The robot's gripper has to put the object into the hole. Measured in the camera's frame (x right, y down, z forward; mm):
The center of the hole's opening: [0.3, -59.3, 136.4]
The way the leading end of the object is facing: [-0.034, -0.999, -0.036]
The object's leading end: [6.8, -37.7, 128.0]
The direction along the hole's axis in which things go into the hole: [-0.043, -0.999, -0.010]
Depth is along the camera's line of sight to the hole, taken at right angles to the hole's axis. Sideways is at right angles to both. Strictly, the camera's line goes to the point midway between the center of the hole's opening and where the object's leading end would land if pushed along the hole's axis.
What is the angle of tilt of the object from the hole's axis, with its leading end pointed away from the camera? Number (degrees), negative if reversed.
-1.4

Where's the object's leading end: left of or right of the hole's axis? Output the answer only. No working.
right

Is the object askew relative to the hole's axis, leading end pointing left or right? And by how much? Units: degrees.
0.6 degrees right

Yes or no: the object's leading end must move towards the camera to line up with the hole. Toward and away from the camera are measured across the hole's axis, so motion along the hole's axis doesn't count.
no
